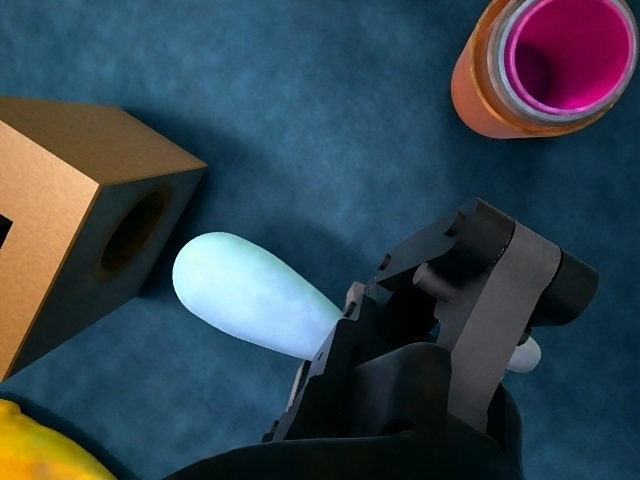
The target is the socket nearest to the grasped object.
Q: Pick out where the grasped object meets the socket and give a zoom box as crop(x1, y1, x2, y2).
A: crop(10, 80, 330, 400)
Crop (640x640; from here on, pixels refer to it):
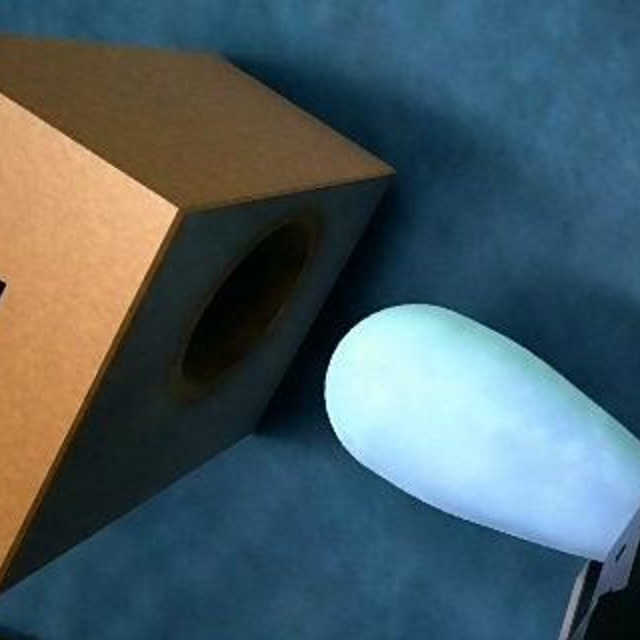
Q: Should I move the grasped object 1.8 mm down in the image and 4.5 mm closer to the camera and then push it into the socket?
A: Not yet. That move goes the wrong way. Swing the grasped object's tail end 4° down in the image and 6° closer to the camera, pivoting on its leading end. Shift the grasped object 1.8 mm down in the image and 4.5 mm farther from the camera. Then guide it straight in.
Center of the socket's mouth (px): [249, 303]
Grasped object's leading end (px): [338, 348]
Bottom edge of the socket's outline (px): [190, 385]
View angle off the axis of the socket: 73°
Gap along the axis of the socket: 18.2 mm
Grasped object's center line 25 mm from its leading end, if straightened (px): [460, 427]
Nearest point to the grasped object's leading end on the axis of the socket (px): [336, 360]
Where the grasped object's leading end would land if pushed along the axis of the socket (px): [249, 290]
